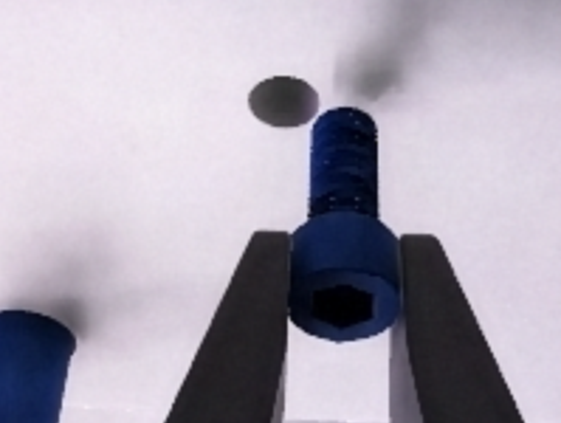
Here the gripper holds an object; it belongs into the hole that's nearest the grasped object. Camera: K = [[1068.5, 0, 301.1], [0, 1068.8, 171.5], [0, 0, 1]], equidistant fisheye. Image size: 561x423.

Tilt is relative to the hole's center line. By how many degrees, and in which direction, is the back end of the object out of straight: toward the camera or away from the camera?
4°, toward the camera

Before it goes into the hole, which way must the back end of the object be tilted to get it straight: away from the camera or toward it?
The back end must be tilted 4° away from the camera.

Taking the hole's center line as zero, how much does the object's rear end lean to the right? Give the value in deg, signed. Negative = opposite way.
0

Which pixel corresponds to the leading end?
(344, 128)

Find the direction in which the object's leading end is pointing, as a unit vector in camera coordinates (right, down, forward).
[0.03, -0.69, 0.73]

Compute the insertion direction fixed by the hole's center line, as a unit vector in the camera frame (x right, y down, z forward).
[0.03, -0.74, 0.67]

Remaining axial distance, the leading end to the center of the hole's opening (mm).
5 mm

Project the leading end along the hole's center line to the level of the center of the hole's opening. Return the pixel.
(344, 101)
